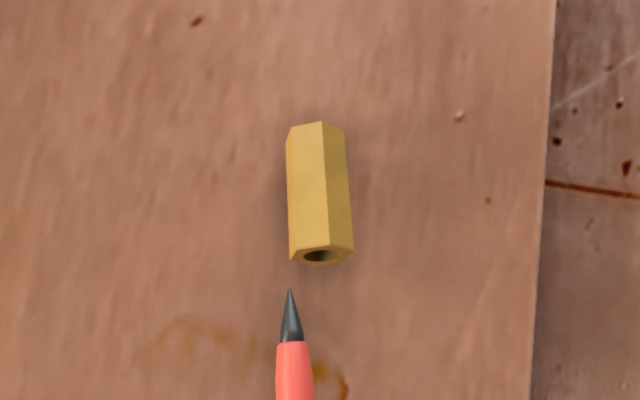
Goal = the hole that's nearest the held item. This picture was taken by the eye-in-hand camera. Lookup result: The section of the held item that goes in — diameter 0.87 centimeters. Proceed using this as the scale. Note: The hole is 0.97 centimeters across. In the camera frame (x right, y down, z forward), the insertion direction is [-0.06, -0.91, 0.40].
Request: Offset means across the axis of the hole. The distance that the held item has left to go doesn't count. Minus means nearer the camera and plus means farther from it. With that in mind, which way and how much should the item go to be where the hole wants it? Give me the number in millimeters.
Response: +4.0 mm
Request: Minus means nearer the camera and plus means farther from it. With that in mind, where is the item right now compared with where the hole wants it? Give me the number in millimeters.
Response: -4.0 mm
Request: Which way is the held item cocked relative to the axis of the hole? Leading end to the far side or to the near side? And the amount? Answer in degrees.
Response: 0.4° to the near side
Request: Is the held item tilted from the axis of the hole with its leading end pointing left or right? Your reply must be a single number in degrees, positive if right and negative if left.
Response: -1.2
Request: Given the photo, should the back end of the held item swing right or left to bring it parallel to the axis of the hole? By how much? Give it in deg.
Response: 1.2° left
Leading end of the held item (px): [289, 288]
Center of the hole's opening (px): [321, 255]
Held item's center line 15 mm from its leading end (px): [292, 349]
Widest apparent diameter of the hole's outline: 36 px
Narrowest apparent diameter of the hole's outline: 11 px
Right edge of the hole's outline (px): [339, 255]
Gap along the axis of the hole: 9.4 mm
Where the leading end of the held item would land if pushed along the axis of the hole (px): [287, 252]
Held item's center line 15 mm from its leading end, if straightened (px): [291, 349]
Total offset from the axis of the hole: 9.6 mm
